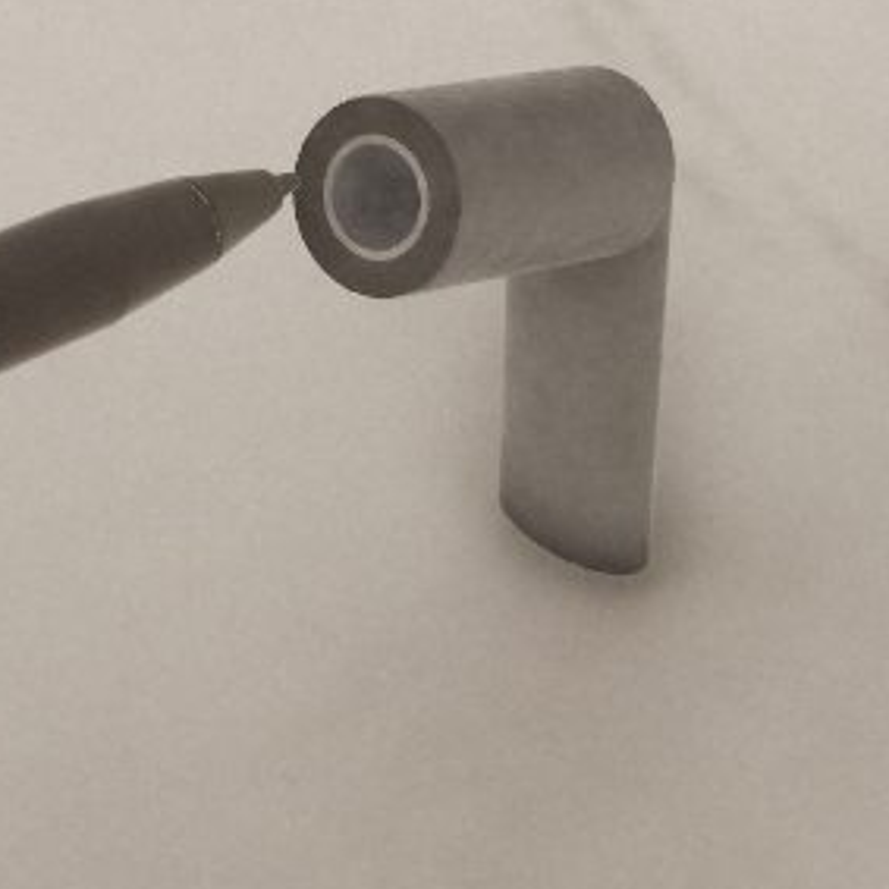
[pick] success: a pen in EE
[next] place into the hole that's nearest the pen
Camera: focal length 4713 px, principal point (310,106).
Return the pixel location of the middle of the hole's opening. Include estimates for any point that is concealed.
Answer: (375,197)
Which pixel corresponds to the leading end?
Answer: (298,178)
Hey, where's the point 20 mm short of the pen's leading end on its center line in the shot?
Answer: (104,258)
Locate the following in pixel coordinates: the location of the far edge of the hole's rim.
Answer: (331,204)
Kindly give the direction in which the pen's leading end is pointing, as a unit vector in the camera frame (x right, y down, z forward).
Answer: [0.68, -0.27, 0.68]
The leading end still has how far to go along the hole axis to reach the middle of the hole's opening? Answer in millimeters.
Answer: 11.8 mm
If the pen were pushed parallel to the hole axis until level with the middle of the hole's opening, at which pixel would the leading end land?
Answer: (387,164)
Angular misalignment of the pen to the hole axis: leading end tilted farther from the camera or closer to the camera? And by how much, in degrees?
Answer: closer, 11.7°
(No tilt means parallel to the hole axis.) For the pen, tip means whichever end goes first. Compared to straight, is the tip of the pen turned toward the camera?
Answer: Yes
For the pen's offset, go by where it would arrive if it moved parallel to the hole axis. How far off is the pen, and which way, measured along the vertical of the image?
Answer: 2.3 mm toward the top
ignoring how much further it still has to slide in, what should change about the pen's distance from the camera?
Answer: make it farther
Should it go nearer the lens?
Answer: No
